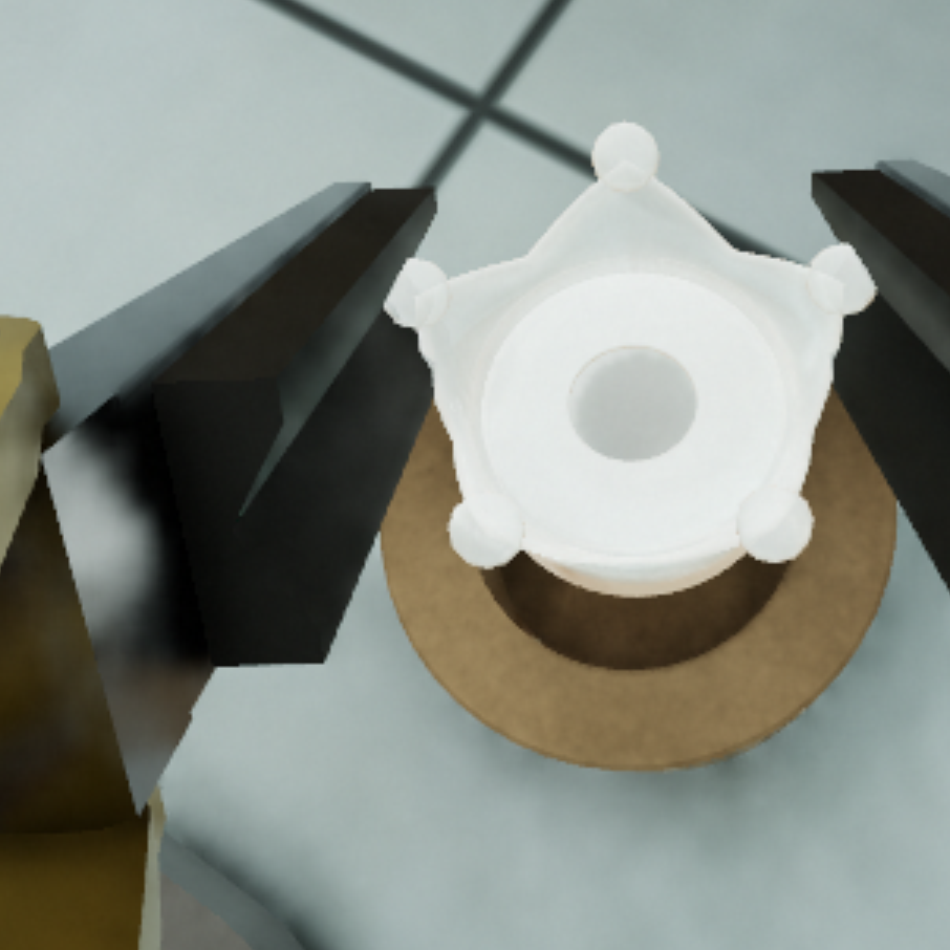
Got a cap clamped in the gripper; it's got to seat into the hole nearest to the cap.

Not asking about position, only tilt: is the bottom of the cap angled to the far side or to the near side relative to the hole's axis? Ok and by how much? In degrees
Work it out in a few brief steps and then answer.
If it were straight, the cap would be seen about 17° from end-on
It's seen about 21° from end-on
Its top leans 21 - 17 = 4° to the far side, so its bottom points to the near side
=> 4° to the near side
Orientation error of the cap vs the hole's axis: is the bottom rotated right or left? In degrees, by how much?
5° left
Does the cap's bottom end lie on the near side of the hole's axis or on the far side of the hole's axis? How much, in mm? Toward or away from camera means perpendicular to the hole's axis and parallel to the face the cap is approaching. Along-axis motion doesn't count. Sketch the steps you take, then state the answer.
Bottom at (636,449), hole at (631,500)
Gap along the axis ≈ 9.5 mm
Pushed straight in, it lands at (642,469)
Its miss has a component of 26.0 px to the far side
Scale that way ≈ 7.1 px/mm
Offset = 26.0 / 7.1 = 3.7 mm
=> 3.7 mm to the far side
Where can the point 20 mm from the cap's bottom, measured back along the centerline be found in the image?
(630,383)
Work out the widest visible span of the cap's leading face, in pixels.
301
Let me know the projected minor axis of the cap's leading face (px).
279
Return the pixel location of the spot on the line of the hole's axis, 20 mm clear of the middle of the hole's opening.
(615,460)
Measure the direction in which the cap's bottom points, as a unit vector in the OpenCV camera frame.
[0.06, 0.35, 0.93]
